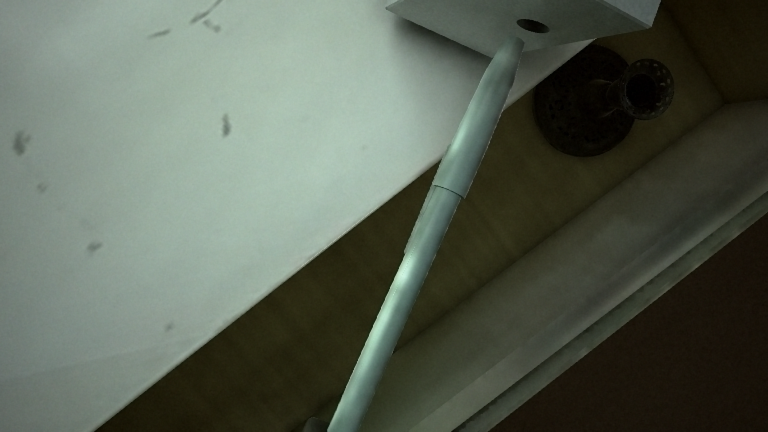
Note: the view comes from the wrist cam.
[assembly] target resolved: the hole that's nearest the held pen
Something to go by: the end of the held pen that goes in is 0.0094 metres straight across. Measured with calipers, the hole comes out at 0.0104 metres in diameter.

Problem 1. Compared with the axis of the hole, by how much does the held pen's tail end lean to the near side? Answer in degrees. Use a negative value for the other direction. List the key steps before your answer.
If it were straight, the held pen would be seen about 73° from end-on
It's seen about 65° from end-on
Its tail end leans 73 - 65 = 8° to the near side, so its leading end points to the far side
=> 8
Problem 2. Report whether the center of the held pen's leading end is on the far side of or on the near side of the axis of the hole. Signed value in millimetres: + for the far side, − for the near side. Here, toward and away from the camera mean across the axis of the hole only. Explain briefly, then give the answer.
Leading end at x=515, y=41, hole at x=532, y=26
Gap along the axis ≈ 6.6 mm
Pushed straight in, it lands at x=522, y=20
Its miss has a component of 3.1 px to the near side
Scale that way ≈ 1.12 px/mm
Offset = 3.1 / 1.12 = 2.8 mm
=> -2.8
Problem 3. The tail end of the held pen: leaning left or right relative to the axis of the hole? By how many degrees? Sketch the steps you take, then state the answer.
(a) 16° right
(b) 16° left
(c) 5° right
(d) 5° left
Leading end at x=515, y=41
50 mm back along its center line: x=449, y=190
If it were straight, that would be at x=461, y=197
The difference has a component of 13.3 px left
At about 3.33 px/mm, that's 13.3 / 3.33 = 4.0 mm
Its tail end leans asin(4.0 / 50) = 5° that way, so its leading end points right
=> d
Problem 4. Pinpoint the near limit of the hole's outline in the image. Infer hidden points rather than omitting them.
x=535, y=20
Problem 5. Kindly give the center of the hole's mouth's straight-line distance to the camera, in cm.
18.5 cm
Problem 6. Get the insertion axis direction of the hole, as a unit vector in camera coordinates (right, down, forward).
[0.32, -0.95, -0.07]
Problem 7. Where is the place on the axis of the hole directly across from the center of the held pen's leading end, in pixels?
x=525, y=46
